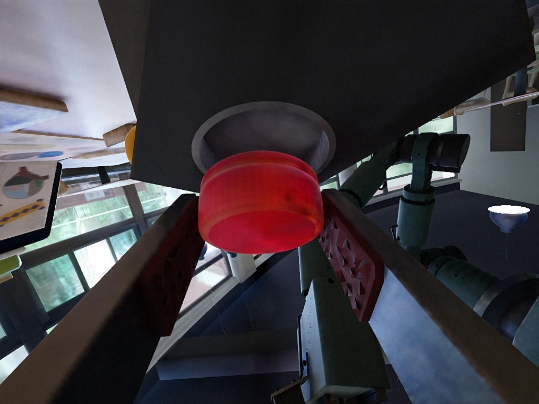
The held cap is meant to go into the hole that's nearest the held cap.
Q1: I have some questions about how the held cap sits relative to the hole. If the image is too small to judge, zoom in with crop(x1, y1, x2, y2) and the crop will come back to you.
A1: crop(140, 30, 380, 270)
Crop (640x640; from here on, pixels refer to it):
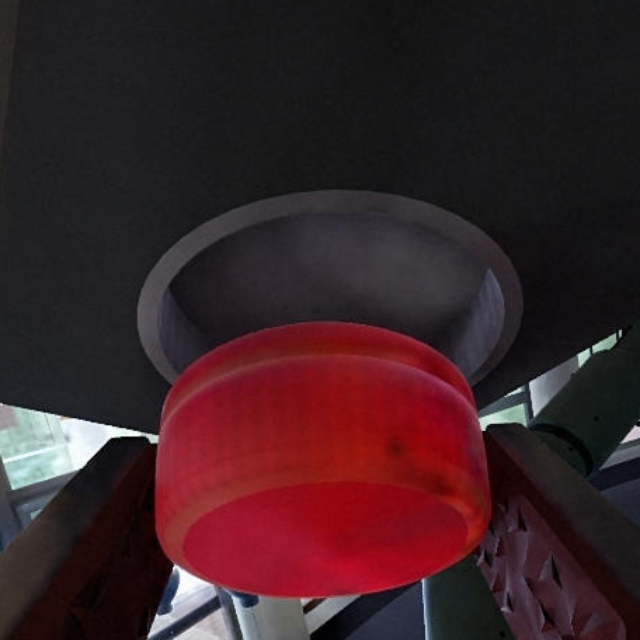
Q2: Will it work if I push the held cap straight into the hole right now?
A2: Not yet. Swing the held cap's back end 8° to the far side, pivoting on its leading end. Move the held cap 0.22 cm right and 0.82 cm to the near side. Then guide it straight in.
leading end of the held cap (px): (321, 432)
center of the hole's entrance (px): (333, 347)
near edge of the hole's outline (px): (329, 209)
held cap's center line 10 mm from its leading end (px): (324, 497)
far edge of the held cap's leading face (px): (326, 502)
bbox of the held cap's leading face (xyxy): [163, 319, 473, 503]
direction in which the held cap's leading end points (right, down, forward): [-0.07, -0.84, 0.53]
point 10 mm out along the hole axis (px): (337, 416)
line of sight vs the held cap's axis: 55°
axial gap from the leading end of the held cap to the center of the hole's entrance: 0.79 cm
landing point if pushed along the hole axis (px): (318, 382)
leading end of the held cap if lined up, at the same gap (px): (336, 401)
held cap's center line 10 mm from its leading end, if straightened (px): (324, 502)
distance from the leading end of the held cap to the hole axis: 0.85 cm
